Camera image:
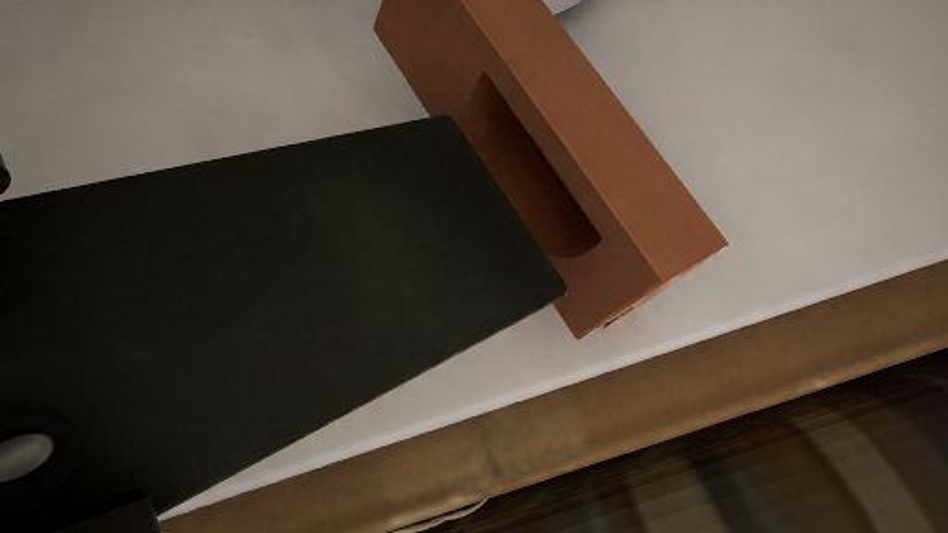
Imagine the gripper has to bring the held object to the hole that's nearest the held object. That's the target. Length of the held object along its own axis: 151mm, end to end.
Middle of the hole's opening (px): (520, 176)
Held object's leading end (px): (491, 218)
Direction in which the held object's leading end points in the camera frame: [0.75, -0.32, 0.59]

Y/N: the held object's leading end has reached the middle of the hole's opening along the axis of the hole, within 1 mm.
No
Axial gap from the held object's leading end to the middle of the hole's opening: 11.9 mm
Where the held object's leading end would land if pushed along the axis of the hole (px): (536, 203)

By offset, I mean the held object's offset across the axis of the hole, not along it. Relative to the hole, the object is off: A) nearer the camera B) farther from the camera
A

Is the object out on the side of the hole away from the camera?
No

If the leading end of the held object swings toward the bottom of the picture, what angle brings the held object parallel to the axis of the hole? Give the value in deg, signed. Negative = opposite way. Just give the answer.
1.0

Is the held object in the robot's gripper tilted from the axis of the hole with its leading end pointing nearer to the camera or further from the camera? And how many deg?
Nearer, 0.8°

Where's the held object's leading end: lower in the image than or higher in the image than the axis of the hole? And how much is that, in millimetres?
Lower, 5.8 mm

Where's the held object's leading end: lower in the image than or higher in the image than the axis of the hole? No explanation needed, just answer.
Lower
